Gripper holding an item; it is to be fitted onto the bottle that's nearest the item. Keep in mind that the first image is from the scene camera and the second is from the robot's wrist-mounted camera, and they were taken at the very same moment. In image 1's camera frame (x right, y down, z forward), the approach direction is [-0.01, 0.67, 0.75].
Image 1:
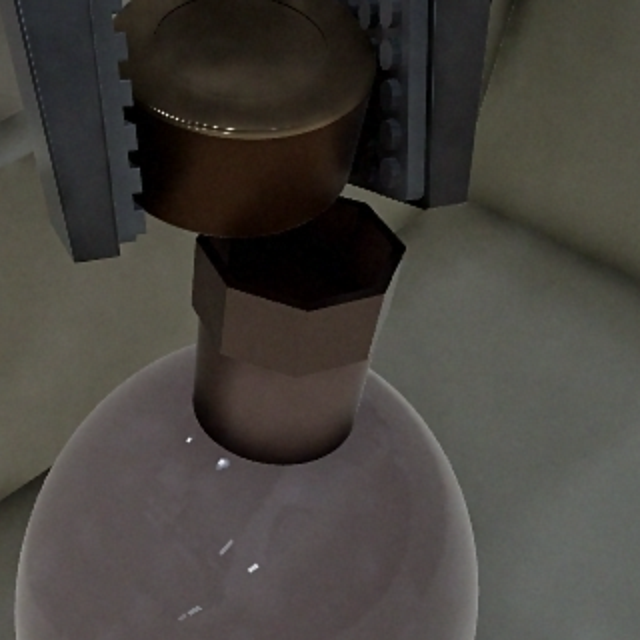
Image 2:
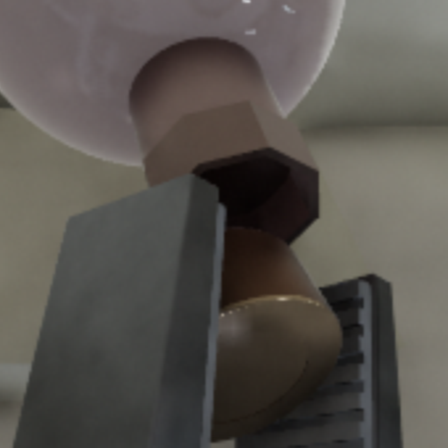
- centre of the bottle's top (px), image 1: (301, 242)
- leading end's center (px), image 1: (227, 154)
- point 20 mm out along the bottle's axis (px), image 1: (330, 74)
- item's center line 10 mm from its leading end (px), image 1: (236, 80)
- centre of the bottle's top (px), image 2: (240, 214)
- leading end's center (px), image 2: (204, 304)
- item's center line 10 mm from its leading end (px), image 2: (230, 355)
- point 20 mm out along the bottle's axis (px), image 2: (283, 330)
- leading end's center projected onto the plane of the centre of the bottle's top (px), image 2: (198, 282)
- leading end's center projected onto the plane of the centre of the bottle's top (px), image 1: (224, 184)
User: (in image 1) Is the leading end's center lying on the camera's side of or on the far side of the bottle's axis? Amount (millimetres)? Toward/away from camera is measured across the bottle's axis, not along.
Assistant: 10.3 mm to the far side
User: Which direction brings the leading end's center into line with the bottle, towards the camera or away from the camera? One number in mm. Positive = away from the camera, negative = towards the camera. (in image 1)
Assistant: -10.3
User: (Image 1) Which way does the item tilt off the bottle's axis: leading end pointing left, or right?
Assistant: left
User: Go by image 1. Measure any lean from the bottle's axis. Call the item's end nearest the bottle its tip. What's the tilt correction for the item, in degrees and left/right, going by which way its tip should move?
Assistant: 2° right
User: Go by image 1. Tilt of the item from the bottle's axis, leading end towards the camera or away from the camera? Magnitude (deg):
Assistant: 8° away
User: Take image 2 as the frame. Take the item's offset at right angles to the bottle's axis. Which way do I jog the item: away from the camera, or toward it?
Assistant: toward
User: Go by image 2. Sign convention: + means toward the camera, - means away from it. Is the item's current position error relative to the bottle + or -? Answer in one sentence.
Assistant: The error is -.
